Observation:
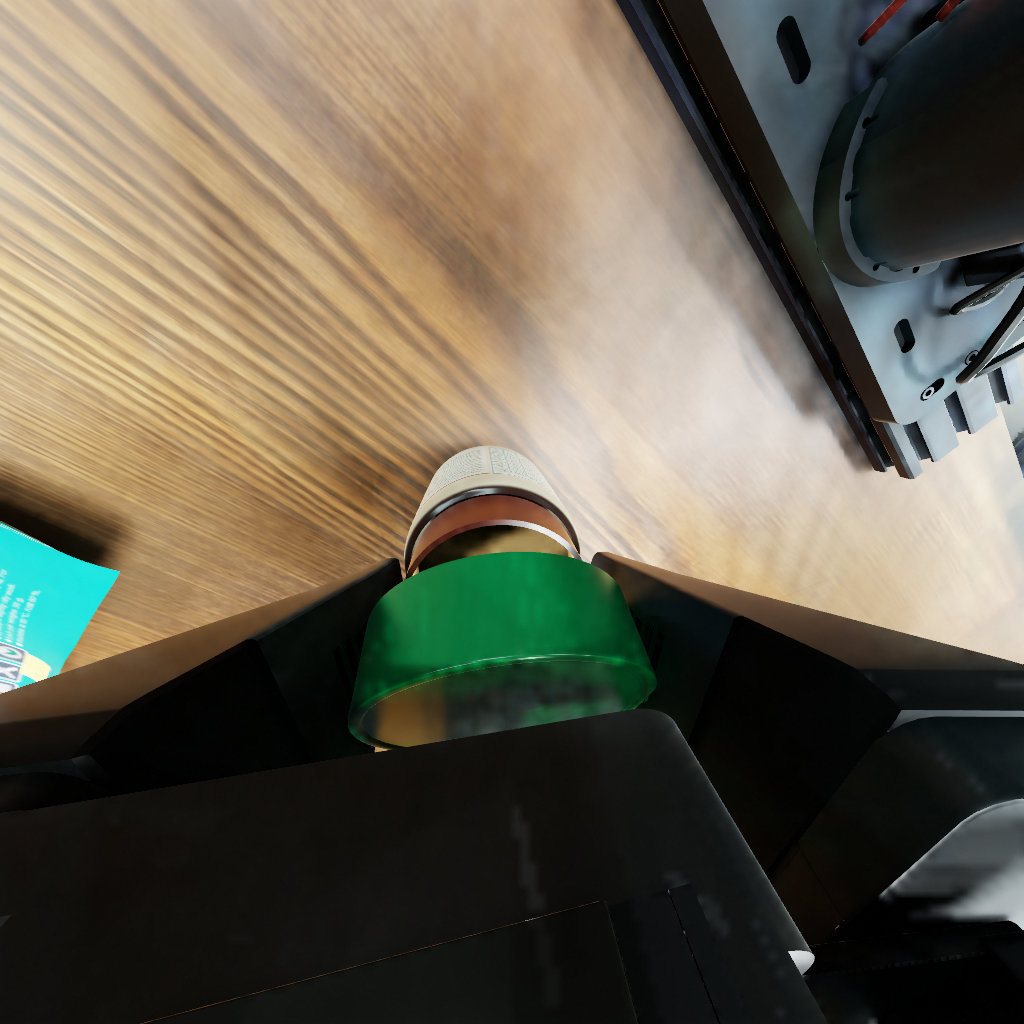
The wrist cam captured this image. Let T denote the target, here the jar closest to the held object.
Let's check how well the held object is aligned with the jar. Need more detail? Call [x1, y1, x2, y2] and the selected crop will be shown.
[290, 450, 700, 860]
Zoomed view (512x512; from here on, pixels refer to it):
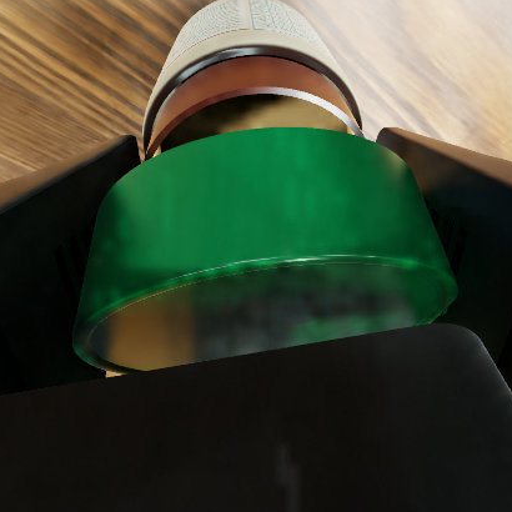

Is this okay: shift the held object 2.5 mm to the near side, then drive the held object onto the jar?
Not yet. That move goes the wrong way. Swing the held object's tail end 18° to the near side, pivoting on its leading end. Move the held object 2.5 mm to the far side. Then guide it straight on.
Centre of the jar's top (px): [260, 192]
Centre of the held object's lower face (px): [263, 225]
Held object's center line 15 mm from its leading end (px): [270, 301]
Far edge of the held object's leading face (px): [269, 281]
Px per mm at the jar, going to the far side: 3.1
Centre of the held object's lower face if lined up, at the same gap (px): [264, 233]
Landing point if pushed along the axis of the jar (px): [259, 184]
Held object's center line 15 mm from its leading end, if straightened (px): [269, 288]
